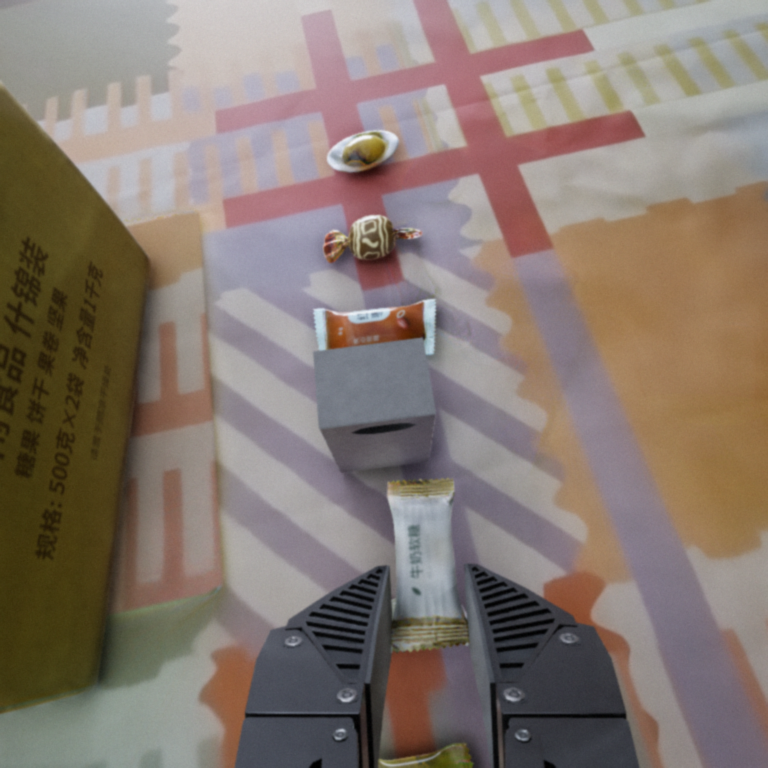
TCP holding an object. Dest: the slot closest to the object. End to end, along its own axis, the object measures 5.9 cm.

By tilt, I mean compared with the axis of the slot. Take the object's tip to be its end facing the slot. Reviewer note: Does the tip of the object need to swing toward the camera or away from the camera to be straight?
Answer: The tip needs to swing 4° toward the camera.

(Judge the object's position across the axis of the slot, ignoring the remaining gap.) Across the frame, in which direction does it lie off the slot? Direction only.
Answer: right

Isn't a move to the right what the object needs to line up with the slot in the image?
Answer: No

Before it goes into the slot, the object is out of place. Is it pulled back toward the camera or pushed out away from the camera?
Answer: Pushed out

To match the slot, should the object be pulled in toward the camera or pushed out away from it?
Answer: Pulled in

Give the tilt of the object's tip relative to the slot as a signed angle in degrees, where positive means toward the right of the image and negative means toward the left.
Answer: +5°

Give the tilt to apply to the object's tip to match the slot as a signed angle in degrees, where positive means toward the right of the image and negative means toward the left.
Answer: -5°

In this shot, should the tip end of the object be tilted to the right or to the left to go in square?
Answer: It should be tilted to the left.
